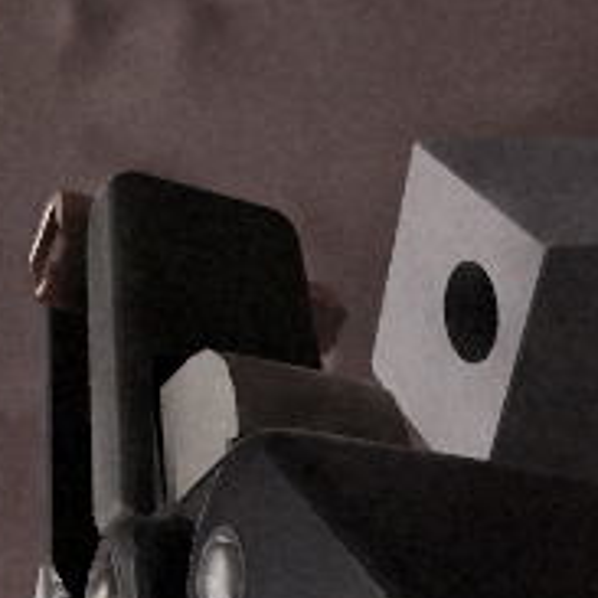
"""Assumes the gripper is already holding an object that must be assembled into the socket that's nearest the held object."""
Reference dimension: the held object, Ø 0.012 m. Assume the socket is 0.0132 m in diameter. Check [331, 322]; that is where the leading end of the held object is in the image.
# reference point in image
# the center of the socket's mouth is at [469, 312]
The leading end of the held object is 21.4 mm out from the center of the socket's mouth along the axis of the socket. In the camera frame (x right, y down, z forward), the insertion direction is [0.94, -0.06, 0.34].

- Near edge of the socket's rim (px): [498, 310]
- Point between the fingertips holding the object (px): [167, 256]
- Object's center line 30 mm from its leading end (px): [81, 254]
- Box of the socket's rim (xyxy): [443, 260, 498, 364]
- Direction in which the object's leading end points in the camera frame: [0.88, 0.24, 0.41]
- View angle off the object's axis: 62°
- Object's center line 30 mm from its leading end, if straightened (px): [68, 340]
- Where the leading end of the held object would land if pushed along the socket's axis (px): [492, 310]

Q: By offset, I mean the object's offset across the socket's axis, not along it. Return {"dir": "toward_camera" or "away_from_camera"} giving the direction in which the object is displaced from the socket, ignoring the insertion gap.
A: {"dir": "toward_camera"}

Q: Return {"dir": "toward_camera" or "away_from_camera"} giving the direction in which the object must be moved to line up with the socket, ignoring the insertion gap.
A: {"dir": "away_from_camera"}

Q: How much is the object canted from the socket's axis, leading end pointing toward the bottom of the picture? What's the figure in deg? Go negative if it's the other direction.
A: 17

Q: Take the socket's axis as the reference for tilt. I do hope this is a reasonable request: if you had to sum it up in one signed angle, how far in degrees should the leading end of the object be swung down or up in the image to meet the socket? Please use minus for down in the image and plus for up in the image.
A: +17°

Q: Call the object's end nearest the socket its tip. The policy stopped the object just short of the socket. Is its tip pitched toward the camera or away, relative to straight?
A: Its tip is pitched away from the camera.

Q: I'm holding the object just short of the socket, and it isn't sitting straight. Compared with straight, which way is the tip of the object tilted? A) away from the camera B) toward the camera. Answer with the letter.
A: A
